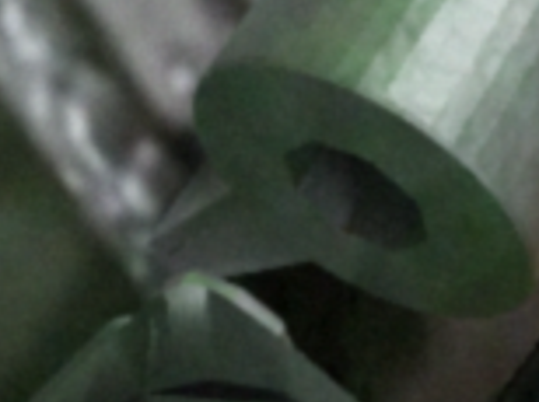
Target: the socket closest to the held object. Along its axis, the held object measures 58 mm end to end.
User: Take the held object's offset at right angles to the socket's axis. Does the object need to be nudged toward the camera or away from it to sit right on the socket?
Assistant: Away from it

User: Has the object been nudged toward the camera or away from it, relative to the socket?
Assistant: Toward it

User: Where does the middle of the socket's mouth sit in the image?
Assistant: (355, 197)

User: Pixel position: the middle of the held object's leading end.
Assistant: (235, 311)

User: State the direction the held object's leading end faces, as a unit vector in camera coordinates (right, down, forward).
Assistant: [0.52, -0.71, 0.47]

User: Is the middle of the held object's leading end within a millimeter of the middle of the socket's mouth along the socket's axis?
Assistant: No

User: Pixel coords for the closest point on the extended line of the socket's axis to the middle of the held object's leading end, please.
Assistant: (257, 349)

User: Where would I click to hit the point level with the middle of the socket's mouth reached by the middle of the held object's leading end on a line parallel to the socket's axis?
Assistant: (336, 158)
